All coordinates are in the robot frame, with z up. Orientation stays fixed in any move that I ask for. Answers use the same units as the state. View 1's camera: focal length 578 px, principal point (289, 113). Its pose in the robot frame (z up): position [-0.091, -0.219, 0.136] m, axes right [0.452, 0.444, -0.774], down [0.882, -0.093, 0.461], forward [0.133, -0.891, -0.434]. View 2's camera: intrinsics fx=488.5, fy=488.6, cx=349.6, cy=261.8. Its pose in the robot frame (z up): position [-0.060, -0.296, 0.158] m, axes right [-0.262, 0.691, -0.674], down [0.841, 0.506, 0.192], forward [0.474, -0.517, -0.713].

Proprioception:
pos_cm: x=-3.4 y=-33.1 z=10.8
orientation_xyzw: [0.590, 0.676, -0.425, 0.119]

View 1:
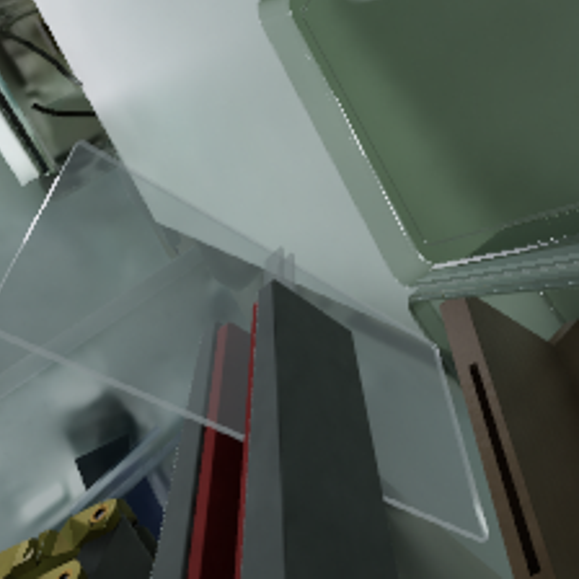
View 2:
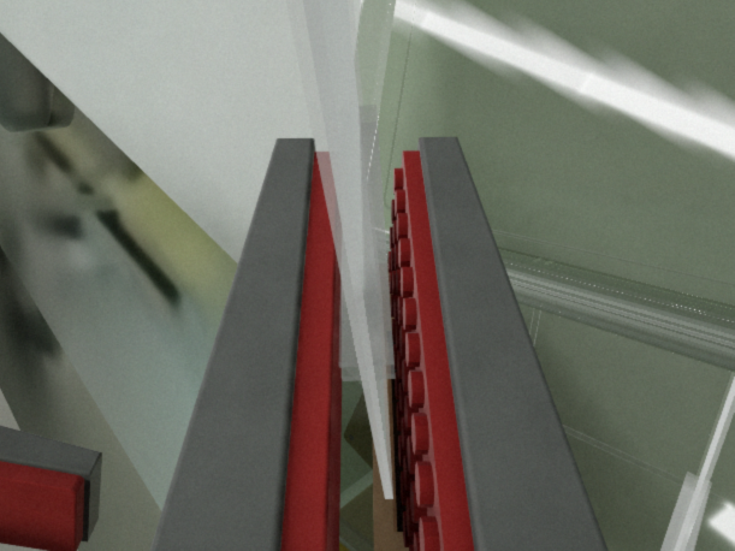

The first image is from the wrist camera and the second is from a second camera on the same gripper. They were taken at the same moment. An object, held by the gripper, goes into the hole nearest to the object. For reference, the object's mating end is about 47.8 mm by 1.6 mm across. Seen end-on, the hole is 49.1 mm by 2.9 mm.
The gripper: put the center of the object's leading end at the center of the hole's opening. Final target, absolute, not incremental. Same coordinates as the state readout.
x=-2.4 y=-32.8 z=10.2

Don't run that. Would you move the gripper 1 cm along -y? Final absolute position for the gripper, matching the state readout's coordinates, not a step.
x=-3.4 y=-34.1 z=10.8
